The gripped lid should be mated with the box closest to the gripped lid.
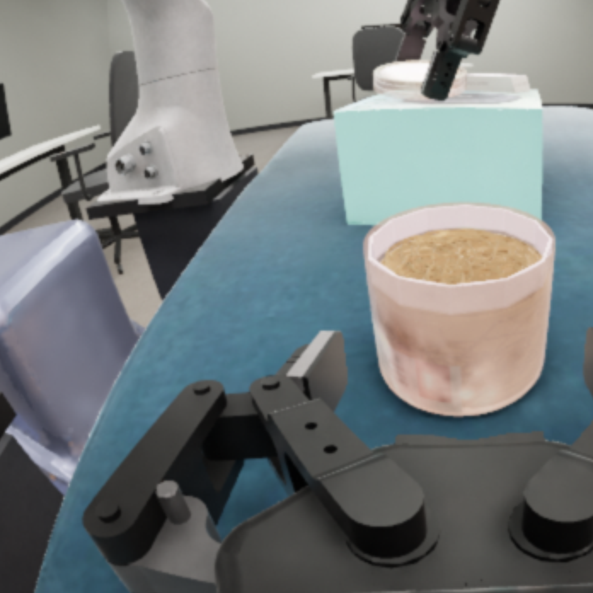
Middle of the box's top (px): (451, 95)
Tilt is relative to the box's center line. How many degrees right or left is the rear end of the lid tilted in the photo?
3° right.
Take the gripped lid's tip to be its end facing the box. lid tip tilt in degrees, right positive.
-3
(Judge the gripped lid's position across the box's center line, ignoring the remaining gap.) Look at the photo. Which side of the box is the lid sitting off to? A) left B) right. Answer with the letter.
A
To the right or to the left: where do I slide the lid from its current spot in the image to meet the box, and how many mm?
To the right, 28.0 mm
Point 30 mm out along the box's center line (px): (450, 63)
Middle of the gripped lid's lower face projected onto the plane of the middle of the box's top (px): (420, 97)
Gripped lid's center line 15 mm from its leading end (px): (420, 70)
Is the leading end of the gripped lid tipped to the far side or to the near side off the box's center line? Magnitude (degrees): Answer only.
Far side, 11°
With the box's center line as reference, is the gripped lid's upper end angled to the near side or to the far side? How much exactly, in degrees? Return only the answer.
Near side, 11°
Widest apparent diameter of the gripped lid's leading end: 93 px
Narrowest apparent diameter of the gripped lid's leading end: 25 px
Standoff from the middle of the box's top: 10.3 mm
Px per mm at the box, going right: 1.1
